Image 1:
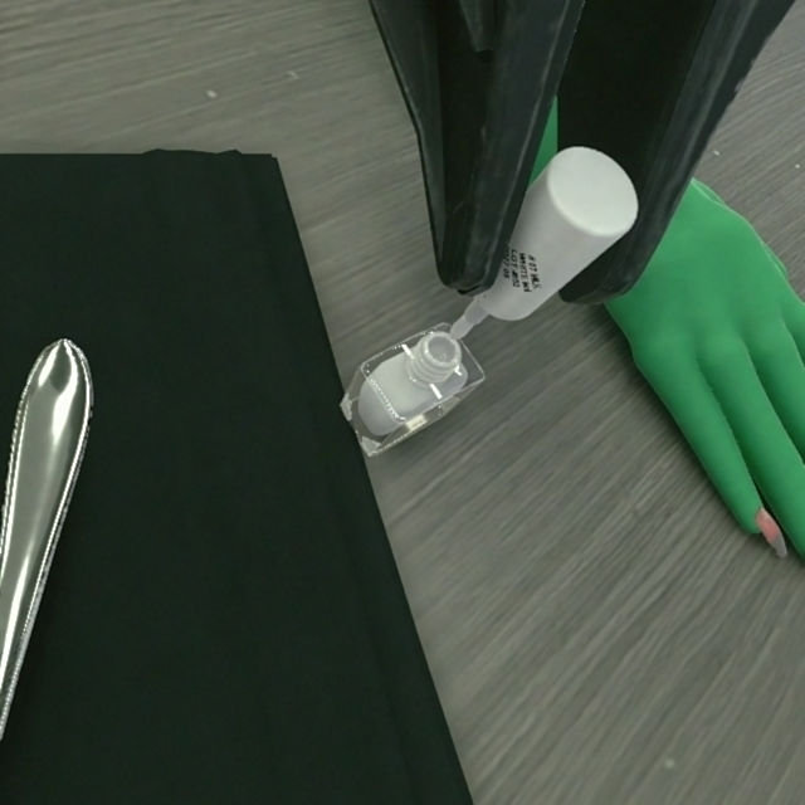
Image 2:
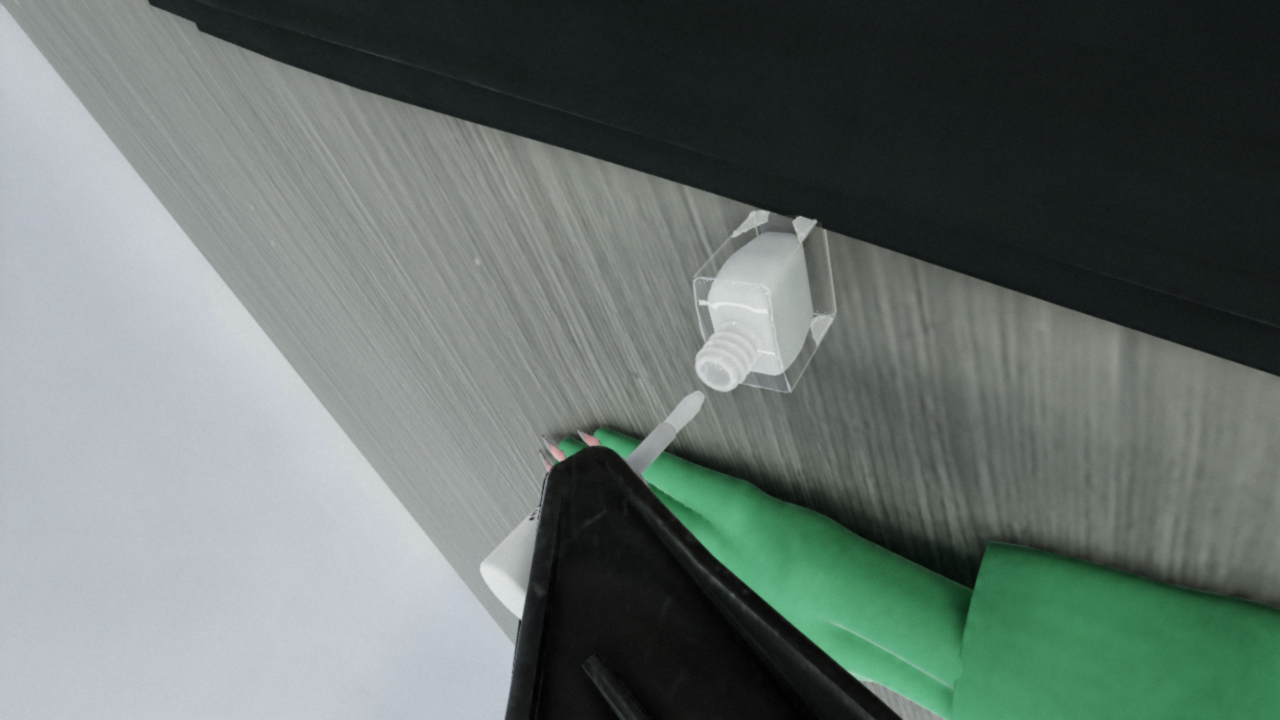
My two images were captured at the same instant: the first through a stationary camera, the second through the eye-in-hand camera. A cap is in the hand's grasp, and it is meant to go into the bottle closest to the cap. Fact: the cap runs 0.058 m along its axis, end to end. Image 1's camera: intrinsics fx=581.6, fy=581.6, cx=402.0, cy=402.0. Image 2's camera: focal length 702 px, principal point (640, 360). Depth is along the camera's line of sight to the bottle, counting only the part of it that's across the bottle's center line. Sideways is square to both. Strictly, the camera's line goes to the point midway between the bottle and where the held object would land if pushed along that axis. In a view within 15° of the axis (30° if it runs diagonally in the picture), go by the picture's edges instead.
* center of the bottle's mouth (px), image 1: (442, 348)
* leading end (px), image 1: (452, 336)
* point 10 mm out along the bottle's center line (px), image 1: (457, 329)
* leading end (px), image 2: (700, 395)
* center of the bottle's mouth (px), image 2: (714, 375)
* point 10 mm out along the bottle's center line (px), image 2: (692, 405)
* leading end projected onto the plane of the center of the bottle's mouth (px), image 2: (714, 375)
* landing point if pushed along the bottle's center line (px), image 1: (443, 348)

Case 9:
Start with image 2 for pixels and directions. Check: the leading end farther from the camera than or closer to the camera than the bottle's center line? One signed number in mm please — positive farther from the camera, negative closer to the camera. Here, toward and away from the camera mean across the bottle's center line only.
0.2

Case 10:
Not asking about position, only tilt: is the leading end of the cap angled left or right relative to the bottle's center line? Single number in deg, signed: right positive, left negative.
5.6

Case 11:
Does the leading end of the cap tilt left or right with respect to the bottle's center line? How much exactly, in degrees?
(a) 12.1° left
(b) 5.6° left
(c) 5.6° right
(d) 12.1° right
c
